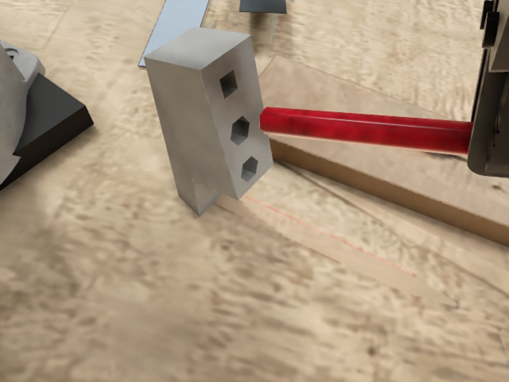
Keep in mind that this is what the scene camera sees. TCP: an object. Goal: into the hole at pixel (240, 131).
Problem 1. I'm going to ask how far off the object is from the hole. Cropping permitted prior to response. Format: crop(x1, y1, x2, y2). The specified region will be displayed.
crop(180, 40, 360, 220)
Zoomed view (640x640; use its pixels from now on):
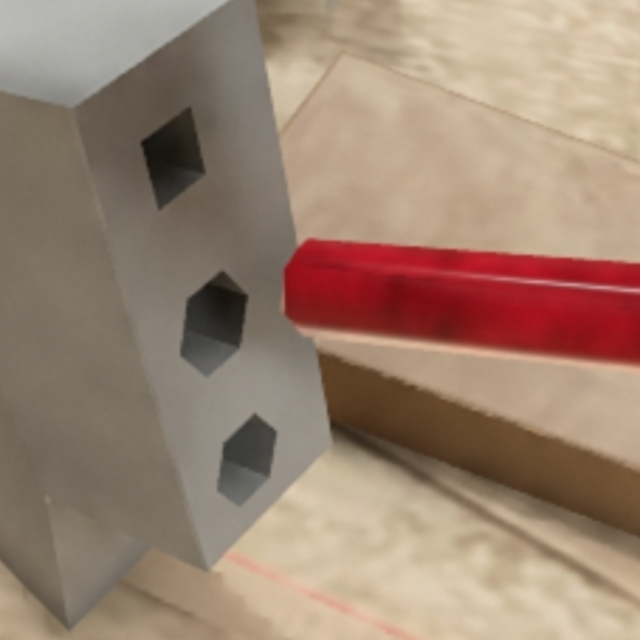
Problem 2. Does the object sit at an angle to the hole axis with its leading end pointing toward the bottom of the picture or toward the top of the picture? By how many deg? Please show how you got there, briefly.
Leading end at [296, 287]
30 mm back along its center line: [590, 315]
If it were straight, that would be at [561, 366]
The difference has a component of 61.0 px toward the top of the picture
At about 11.32 px/mm, that's 61.0 / 11.32 = 5.4 mm
Its back end leans asin(5.4 / 30) = 10° that way, so its leading end points toward the bottom of the picture
Answer: down, 10 degrees
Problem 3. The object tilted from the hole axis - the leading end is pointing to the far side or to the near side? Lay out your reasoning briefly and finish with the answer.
If it were straight, the object would be seen about 55° from end-on
It's seen about 65° from end-on
Its back end leans 65 - 55 = 10° to the far side, so its leading end points to the near side
Answer: near side
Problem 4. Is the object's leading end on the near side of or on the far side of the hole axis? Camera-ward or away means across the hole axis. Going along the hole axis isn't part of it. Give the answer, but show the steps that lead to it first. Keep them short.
Leading end at [296, 287], hole at [214, 324]
Gap along the axis ≈ 12.0 mm
Pushed straight in, it lands at [207, 260]
Its miss has a component of 24.9 px to the near side
Scale that way ≈ 5.69 px/mm
Offset = 24.9 / 5.69 = 4.4 mm
Answer: near side
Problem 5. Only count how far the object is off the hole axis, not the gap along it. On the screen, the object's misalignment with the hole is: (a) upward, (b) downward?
(a) upward
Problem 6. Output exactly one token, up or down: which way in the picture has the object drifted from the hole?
up
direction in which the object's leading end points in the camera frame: [-0.89, -0.17, 0.42]
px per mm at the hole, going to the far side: 5.5
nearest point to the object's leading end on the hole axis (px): [300, 353]
